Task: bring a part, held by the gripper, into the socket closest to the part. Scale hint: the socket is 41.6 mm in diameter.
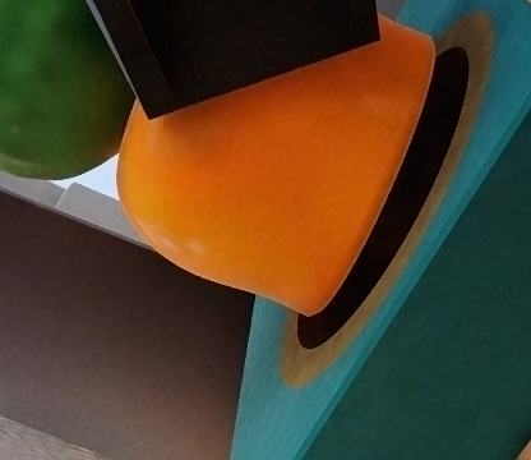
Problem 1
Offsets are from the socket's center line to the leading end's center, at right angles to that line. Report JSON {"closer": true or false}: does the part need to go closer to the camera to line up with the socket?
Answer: {"closer": false}
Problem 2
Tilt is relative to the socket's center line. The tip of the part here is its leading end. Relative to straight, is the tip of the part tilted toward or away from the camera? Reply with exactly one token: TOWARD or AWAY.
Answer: TOWARD
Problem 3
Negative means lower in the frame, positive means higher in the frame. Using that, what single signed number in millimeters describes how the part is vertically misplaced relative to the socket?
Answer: +1.5 mm
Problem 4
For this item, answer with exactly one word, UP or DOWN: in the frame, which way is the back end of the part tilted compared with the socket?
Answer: DOWN
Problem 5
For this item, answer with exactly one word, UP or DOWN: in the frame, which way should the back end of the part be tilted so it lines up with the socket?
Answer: UP
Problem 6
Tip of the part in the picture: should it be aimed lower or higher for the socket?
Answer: lower
